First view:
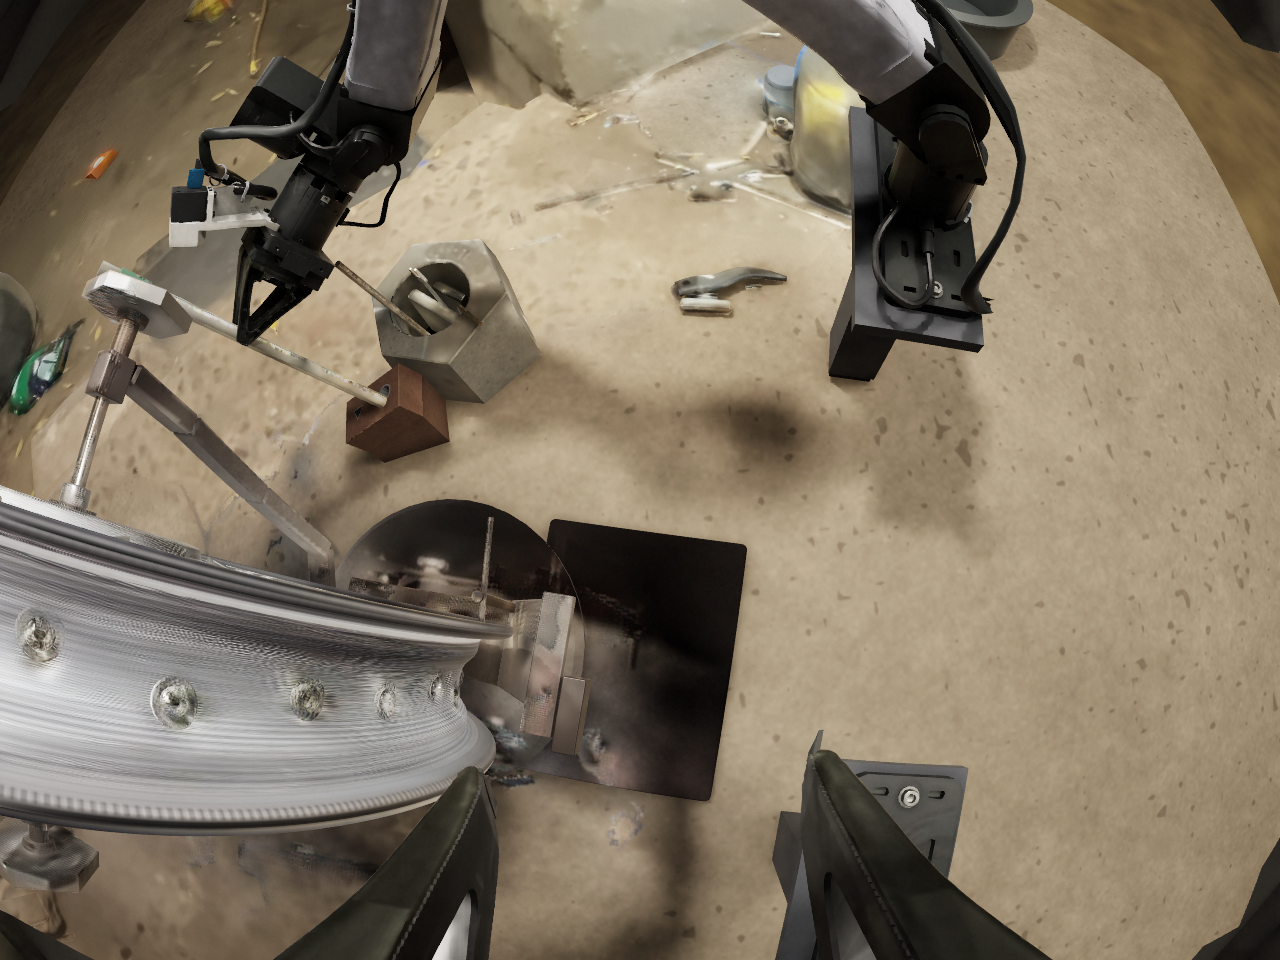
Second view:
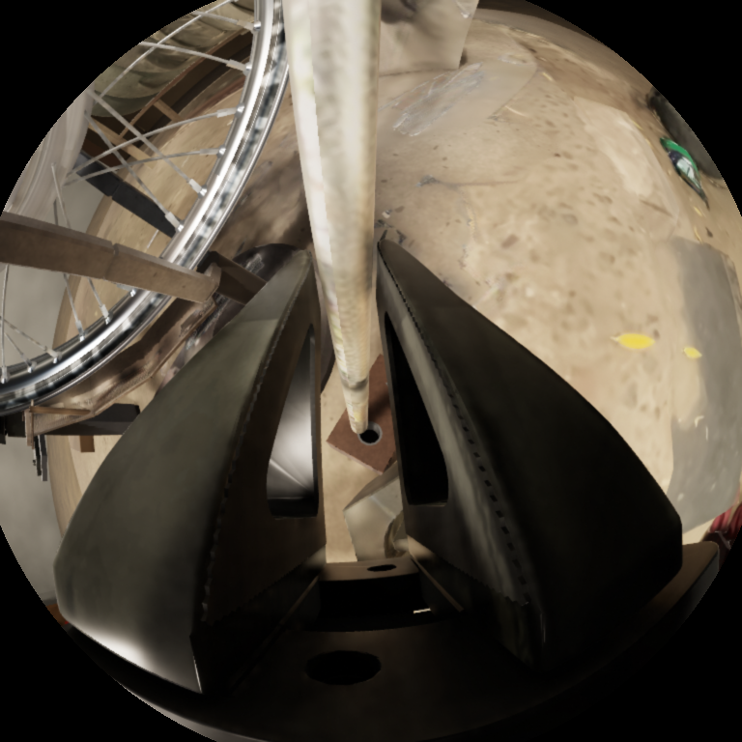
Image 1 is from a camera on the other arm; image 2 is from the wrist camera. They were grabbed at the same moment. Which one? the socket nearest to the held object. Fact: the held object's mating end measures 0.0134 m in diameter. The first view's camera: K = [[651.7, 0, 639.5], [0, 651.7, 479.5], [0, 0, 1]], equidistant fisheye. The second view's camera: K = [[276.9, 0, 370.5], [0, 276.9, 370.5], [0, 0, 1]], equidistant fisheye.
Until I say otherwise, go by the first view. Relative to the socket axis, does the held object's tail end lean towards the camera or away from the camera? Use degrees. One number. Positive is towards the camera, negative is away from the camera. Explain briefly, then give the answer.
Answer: Leading end at (382, 401)
50 mm back along its center line: (343, 383)
If it were straight, that would be at (343, 384)
The difference has a component of 0.1 px away from the camera
At about 0.47 px/mm, that's 0.1 / 0.47 = 0.2 mm
Its tail end leans asin(0.2 / 50) = 0° that way
Answer: 0

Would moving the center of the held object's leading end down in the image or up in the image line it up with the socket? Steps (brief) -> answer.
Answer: Leading end at (382, 401), socket at (384, 393)
Gap along the axis ≈ 1.0 mm
Pushed straight in, it lands at (383, 402)
Its miss has a component of 8.6 px down in the image
Scale that way ≈ 0.99 px/mm
Offset = 8.6 / 0.99 = 8.7 mm
Answer: Up

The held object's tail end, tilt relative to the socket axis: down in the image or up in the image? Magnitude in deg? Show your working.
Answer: Leading end at (382, 401)
50 mm back along its center line: (343, 383)
If it were straight, that would be at (343, 384)
The difference has a component of 0.7 px up in the image
At about 1.04 px/mm, that's 0.7 / 1.04 = 0.7 mm
Its tail end leans asin(0.7 / 50) = 1° that way, so its leading end points down in the image
Answer: Up, 1°

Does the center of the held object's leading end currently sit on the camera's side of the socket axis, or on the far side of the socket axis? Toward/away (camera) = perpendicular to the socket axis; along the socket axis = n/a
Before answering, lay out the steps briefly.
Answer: Leading end at (382, 401), socket at (384, 393)
Gap along the axis ≈ 1.0 mm
Pushed straight in, it lands at (383, 402)
Its miss has a component of 2.9 px towards the camera
Scale that way ≈ 0.5 px/mm
Offset = 2.9 / 0.5 = 5.8 mm
Answer: Camera's side
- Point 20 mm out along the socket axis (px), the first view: (369, 386)
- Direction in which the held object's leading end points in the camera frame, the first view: [0.51, 0.28, 0.82]
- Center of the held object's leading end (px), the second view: (359, 425)
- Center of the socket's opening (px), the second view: (369, 433)
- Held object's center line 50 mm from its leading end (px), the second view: (357, 407)
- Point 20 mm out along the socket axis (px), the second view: (370, 427)
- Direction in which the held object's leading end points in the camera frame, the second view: [-0.02, 0.41, 0.91]
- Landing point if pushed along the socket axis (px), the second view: (359, 425)

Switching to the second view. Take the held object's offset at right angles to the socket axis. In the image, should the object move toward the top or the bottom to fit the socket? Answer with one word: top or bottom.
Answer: bottom
